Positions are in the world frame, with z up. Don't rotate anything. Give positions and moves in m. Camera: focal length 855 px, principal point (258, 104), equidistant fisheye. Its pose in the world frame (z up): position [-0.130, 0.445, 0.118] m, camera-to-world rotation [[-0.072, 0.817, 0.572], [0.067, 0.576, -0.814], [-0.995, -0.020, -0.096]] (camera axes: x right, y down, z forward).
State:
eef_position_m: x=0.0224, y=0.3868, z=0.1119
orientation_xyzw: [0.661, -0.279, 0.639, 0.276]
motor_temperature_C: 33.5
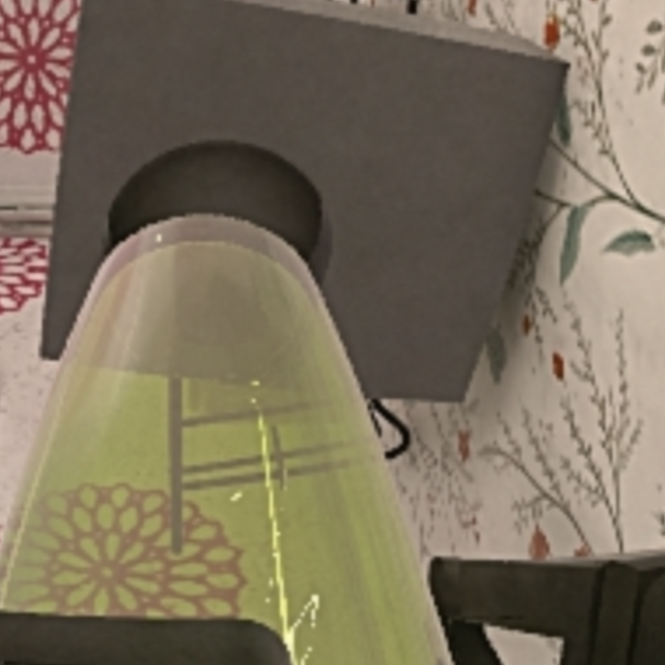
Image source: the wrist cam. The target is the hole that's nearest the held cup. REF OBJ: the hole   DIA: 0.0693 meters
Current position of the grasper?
x=0.0224, y=0.3868, z=0.1119
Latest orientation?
[0.661, -0.279, 0.639, 0.276]
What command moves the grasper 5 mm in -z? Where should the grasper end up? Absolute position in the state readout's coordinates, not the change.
x=0.0224, y=0.3868, z=0.1069
